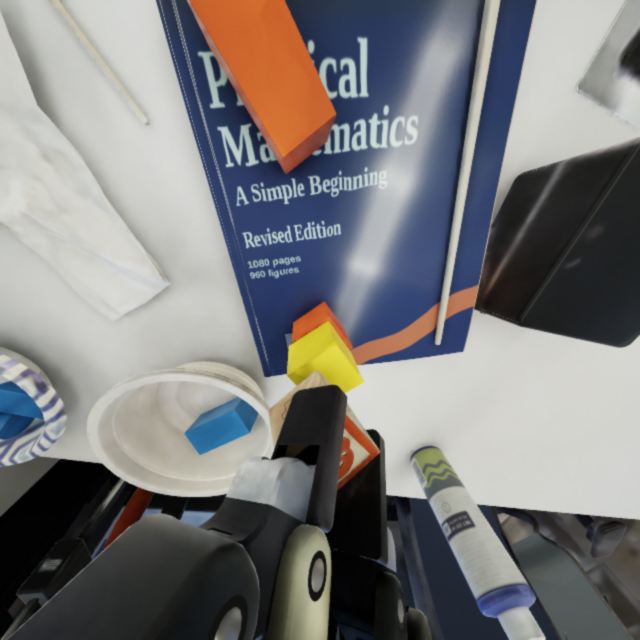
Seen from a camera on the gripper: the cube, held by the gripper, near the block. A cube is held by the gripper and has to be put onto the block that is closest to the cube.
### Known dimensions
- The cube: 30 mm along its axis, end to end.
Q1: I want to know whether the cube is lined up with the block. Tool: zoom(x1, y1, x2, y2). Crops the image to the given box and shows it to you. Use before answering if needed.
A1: zoom(170, 260, 390, 480)
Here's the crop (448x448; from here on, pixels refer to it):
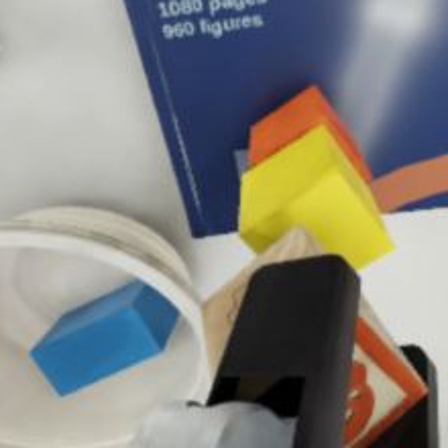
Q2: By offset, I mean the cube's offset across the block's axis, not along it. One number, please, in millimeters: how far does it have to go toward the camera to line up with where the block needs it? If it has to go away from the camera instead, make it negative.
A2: +7 mm
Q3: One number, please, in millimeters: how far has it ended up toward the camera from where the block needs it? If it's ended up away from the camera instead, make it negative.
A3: -7 mm
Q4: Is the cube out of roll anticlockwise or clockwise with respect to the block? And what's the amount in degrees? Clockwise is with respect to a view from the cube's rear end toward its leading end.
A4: 1 degree anticlockwise
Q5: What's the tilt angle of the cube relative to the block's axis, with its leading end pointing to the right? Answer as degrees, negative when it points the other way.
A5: -14
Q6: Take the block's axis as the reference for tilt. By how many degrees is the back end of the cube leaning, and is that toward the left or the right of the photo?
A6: 14°, toward the right.
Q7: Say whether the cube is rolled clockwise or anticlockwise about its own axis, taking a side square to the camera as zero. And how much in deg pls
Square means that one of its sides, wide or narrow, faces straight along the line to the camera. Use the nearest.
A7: 18 degrees anticlockwise
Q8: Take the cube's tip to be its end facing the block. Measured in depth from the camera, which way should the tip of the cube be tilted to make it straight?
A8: Toward the camera
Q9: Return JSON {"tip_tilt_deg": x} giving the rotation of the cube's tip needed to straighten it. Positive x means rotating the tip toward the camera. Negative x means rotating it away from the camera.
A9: {"tip_tilt_deg": 4}
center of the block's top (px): (319, 243)
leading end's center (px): (285, 297)
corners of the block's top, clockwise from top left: (235, 235), (340, 171), (397, 250), (301, 305)
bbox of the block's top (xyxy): [235, 171, 397, 305]
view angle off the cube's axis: 43 degrees
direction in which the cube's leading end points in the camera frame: [-0.32, -0.29, 0.90]
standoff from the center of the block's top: 9 mm
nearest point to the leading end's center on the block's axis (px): (324, 268)
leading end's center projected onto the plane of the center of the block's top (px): (283, 270)
